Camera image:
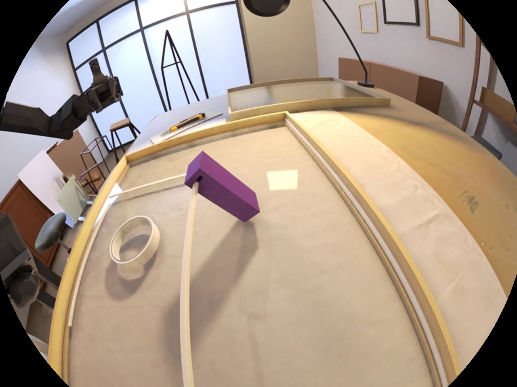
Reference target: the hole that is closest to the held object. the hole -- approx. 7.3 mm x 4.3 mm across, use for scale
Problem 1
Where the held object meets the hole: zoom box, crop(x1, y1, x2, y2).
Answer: crop(150, 150, 250, 250)
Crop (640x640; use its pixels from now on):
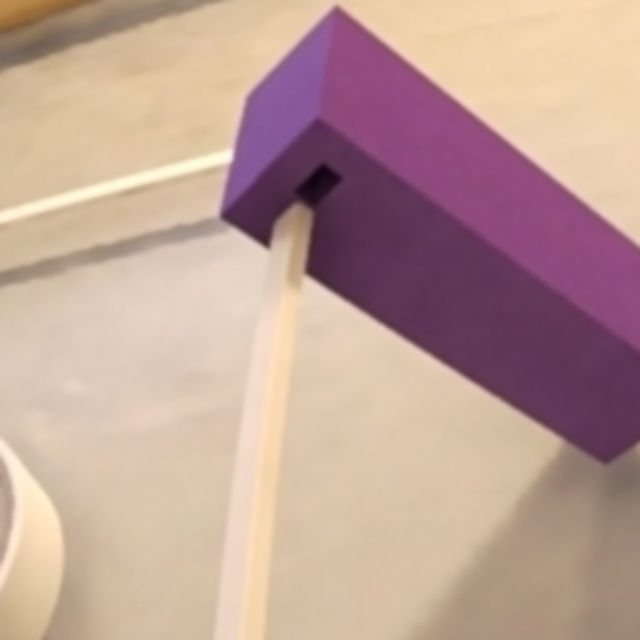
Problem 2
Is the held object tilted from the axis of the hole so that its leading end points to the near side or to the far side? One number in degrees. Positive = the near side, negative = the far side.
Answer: 0
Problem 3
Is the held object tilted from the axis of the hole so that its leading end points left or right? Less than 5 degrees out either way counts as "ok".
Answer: ok
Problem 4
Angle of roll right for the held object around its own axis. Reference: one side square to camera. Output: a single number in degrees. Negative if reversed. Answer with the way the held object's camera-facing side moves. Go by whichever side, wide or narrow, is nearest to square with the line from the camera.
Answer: +32
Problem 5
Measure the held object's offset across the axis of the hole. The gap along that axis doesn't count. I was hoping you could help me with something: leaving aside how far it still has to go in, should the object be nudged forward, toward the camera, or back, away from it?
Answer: forward
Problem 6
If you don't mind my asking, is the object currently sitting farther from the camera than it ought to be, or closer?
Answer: farther
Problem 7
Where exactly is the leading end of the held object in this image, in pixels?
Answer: (294, 217)
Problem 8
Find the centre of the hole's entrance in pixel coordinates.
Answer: (318, 184)
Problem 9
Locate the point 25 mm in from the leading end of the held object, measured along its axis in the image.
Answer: (277, 331)
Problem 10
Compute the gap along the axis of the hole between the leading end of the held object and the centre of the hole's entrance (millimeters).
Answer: 1.4
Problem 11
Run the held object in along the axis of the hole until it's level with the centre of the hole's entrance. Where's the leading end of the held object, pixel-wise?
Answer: (294, 212)
